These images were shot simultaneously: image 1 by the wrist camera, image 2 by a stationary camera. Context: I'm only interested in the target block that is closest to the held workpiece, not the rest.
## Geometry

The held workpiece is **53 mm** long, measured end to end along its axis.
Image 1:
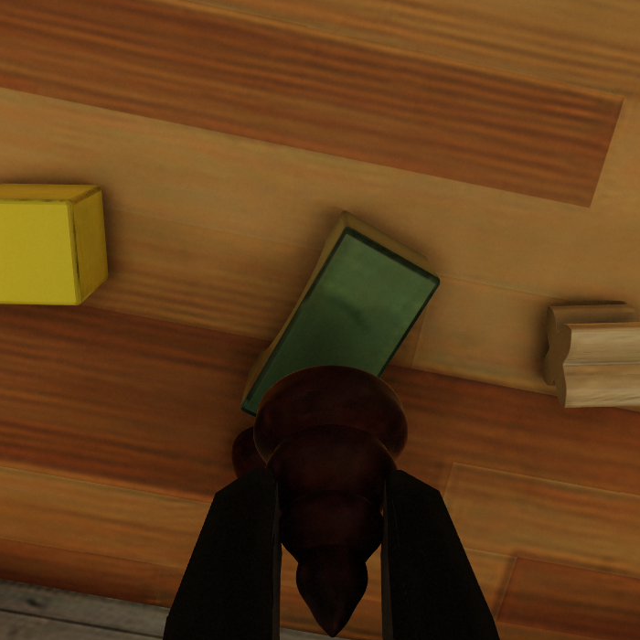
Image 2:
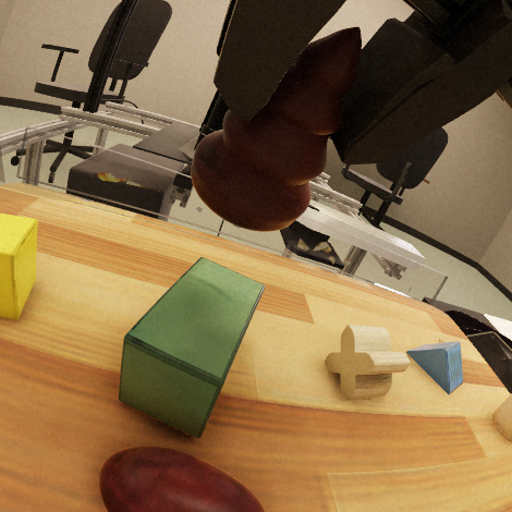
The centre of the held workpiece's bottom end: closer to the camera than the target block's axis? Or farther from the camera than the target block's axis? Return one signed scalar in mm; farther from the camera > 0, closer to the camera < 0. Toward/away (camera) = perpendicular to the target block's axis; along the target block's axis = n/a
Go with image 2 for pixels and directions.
0

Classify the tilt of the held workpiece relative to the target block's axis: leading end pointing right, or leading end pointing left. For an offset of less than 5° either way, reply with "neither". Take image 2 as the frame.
Left

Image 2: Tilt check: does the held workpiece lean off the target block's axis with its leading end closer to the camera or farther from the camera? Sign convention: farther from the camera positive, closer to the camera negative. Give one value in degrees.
+23

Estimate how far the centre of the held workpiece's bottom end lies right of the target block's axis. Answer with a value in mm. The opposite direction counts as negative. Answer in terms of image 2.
-2
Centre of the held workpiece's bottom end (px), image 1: (330, 407)
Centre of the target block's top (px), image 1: (337, 348)
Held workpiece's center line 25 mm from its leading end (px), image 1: (331, 501)
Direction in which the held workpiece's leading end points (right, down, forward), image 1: [0.00, -0.68, 0.73]
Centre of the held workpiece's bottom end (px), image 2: (242, 192)
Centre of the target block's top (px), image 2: (209, 304)
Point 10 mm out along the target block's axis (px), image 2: (217, 279)
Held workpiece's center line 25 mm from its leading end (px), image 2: (288, 121)
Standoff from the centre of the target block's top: 39 mm
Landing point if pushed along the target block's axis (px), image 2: (202, 303)
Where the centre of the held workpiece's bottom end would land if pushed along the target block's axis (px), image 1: (329, 347)

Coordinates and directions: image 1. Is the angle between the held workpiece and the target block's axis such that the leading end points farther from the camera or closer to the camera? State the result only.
Closer

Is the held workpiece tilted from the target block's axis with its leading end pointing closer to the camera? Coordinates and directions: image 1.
Yes
